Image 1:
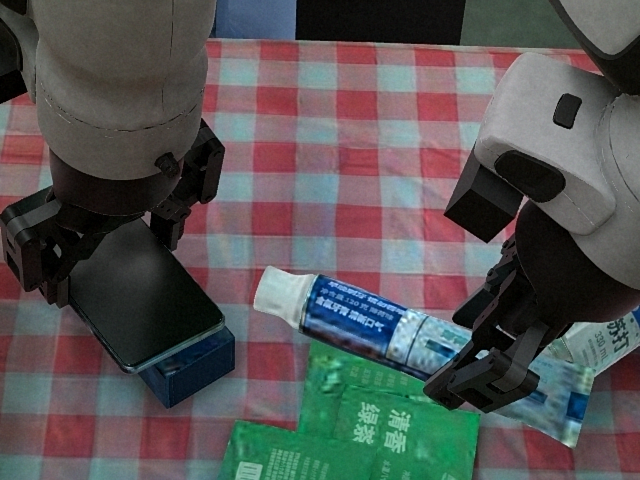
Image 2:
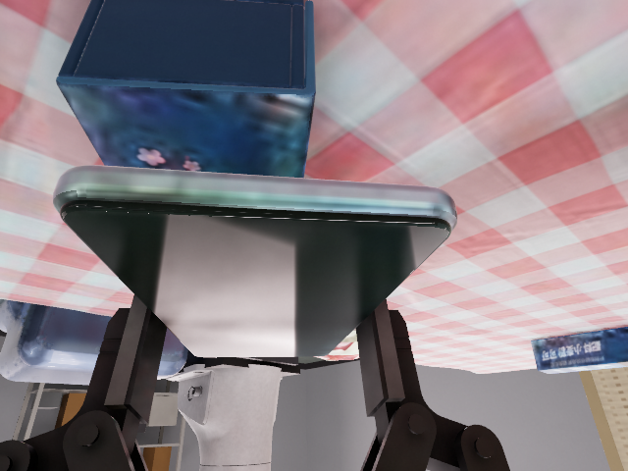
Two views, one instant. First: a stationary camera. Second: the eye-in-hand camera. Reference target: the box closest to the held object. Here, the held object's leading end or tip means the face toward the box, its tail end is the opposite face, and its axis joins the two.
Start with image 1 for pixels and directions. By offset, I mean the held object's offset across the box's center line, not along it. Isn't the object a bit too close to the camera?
Yes
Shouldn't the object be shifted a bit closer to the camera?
No
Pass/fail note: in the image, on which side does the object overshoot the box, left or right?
Left
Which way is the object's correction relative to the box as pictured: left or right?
Right
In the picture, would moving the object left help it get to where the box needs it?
No
